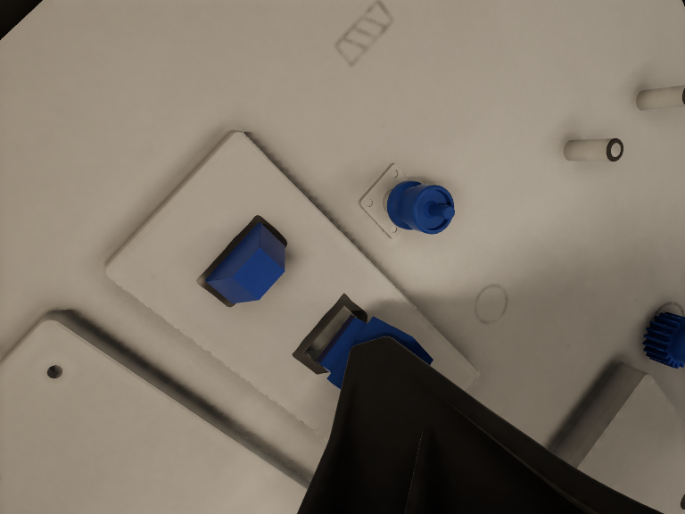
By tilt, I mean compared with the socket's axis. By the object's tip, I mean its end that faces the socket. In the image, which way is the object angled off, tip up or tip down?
Tip up
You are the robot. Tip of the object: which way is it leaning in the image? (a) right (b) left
b
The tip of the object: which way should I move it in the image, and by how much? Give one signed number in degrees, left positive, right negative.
-12°
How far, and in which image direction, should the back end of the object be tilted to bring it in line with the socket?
12° to the left
